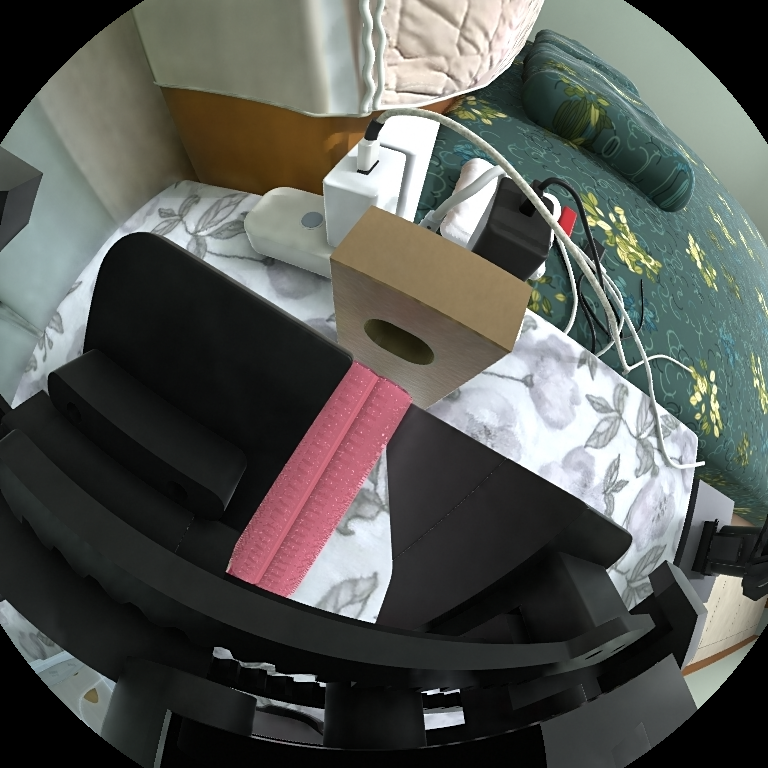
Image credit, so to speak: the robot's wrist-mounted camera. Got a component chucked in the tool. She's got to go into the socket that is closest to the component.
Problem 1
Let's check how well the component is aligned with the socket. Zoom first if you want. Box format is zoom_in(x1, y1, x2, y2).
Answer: zoom_in(160, 170, 610, 620)
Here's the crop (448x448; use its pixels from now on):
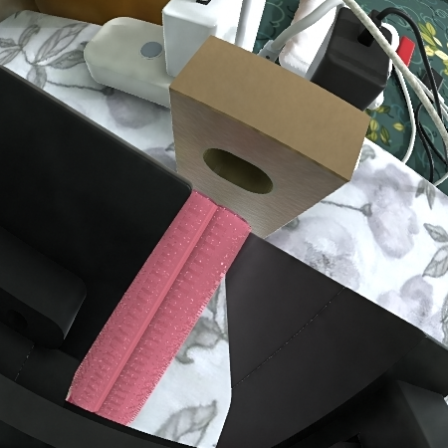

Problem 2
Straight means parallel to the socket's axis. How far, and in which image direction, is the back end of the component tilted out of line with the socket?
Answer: 2° to the left

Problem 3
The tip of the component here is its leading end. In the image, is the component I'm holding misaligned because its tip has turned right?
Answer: Yes

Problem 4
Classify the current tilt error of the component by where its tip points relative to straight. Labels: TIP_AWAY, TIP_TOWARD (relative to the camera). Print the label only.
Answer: TIP_TOWARD

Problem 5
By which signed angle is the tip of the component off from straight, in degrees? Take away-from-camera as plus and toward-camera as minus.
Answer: -8°

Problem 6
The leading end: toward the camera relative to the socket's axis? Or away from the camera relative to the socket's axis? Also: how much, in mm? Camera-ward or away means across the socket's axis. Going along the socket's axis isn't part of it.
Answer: Toward, 8.5 mm

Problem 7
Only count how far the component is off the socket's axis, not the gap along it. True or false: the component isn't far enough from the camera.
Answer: True

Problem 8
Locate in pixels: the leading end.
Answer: (217, 206)

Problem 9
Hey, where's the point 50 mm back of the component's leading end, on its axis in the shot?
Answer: (142, 332)

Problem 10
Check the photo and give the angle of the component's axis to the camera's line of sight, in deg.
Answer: 84°

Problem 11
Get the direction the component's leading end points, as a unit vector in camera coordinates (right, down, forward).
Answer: [0.51, -0.86, 0.10]

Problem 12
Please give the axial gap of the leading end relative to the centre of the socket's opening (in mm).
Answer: 17.4 mm

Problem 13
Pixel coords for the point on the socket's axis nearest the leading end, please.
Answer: (215, 212)

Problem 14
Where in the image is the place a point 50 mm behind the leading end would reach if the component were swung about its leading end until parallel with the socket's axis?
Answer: (144, 340)

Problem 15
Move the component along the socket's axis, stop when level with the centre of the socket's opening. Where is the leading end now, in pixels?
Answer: (240, 163)
